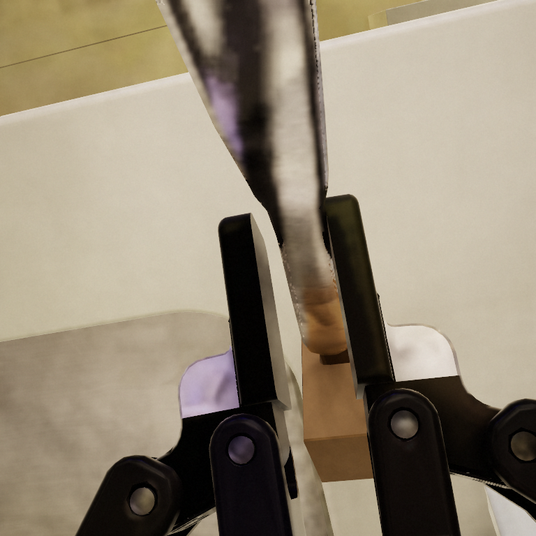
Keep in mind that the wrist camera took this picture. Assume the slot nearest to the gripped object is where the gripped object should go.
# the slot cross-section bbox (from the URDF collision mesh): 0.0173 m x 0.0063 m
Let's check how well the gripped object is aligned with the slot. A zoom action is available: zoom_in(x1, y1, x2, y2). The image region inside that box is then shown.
zoom_in(250, 210, 470, 430)
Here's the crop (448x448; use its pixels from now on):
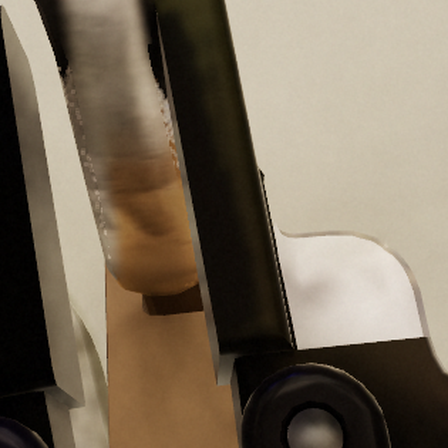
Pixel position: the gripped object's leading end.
(163, 287)
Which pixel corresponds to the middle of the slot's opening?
(191, 296)
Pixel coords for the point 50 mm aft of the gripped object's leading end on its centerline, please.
(140, 193)
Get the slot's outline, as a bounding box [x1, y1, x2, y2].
[142, 277, 242, 315]
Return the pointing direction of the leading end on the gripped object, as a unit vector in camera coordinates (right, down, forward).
[0.15, 0.37, 0.92]
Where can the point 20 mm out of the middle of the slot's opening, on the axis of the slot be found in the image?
(173, 230)
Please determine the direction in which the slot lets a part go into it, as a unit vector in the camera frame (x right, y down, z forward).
[0.24, 0.63, 0.74]
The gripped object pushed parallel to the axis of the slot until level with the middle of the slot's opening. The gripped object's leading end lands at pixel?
(167, 300)
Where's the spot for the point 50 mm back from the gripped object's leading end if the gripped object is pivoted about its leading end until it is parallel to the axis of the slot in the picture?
(105, 98)
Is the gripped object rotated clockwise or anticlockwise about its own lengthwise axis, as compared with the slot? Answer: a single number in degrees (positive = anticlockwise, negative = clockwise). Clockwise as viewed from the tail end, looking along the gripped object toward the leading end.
0
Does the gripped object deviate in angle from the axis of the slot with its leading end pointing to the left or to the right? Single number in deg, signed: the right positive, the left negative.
-1
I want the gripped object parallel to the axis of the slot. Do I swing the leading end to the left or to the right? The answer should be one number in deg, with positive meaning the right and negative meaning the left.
+1
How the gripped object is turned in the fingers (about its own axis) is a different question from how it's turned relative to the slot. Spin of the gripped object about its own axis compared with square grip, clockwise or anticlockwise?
clockwise
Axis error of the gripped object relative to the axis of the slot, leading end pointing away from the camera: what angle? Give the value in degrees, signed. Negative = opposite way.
+19
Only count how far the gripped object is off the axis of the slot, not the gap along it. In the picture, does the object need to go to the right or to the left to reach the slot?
It needs to go to the right.
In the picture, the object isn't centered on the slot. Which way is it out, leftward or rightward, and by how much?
Leftward, 4.2 mm
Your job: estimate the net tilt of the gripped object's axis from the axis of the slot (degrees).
19 degrees
